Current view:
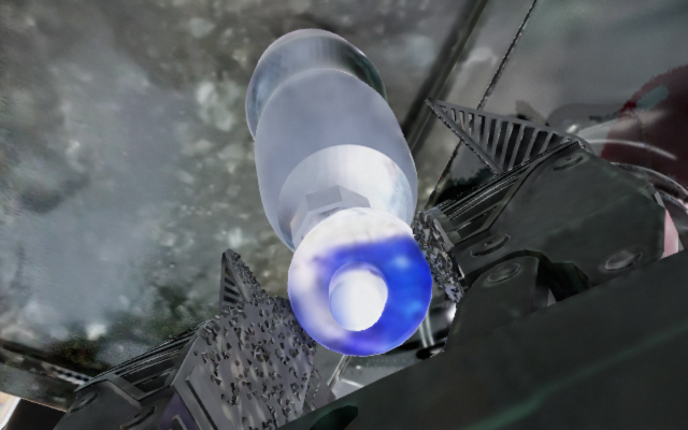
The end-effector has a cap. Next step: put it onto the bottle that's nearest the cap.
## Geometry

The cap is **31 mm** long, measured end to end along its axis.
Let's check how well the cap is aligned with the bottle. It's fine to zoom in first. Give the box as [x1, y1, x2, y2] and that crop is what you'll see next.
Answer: [160, 40, 550, 430]
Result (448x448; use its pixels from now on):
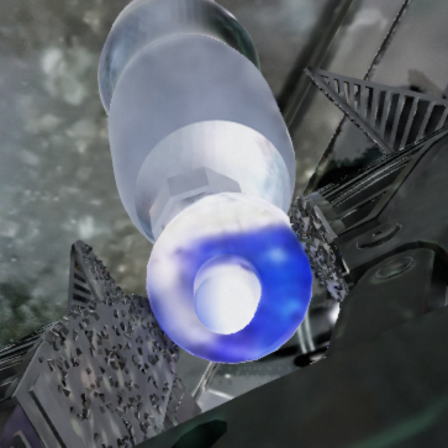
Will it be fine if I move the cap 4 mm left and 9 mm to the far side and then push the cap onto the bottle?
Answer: No. Tilt the cap's rear end 5° right and 18° to the far side, pivoting on its leading end. Then make that move, and guide it straight on.
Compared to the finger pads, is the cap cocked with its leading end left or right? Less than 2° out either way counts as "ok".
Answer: ok
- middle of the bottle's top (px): (204, 233)
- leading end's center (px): (231, 268)
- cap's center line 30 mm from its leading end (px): (224, 303)
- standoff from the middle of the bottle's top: 38 mm
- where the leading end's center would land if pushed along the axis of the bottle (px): (211, 194)
